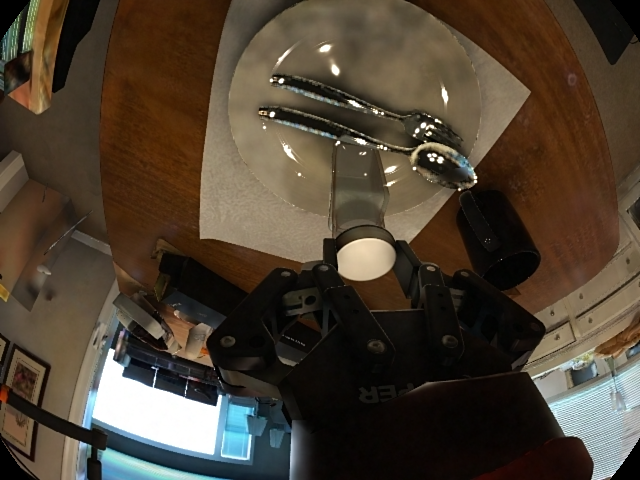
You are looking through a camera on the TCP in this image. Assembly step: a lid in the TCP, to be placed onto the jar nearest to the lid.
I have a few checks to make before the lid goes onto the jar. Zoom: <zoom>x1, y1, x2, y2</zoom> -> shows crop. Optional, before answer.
<zoom>310, 180, 420, 290</zoom>
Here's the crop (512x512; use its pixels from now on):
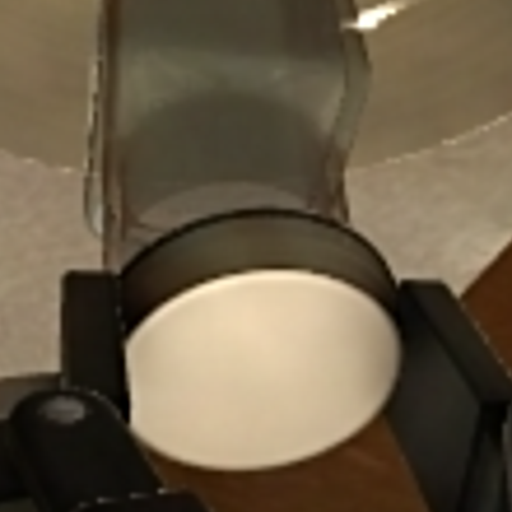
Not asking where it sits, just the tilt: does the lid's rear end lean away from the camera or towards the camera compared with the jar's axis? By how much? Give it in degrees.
Towards, 5°
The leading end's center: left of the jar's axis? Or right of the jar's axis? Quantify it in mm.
Right, 2.4 mm
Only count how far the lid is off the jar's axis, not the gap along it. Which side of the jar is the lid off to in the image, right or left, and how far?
Right, 2.4 mm
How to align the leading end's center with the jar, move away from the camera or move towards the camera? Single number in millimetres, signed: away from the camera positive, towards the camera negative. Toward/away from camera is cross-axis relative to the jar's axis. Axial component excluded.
-3.2
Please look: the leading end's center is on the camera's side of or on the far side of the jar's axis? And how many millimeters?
Far side, 3.2 mm
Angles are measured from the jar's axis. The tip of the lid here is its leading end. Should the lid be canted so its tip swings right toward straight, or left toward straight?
Right
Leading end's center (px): (248, 321)
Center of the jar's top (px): (228, 261)
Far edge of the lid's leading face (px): (254, 419)
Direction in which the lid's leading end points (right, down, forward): [-0.01, -0.68, 0.73]
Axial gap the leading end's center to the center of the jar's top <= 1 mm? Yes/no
No
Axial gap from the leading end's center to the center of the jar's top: 9.1 mm
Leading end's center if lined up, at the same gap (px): (231, 308)
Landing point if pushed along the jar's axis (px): (245, 275)
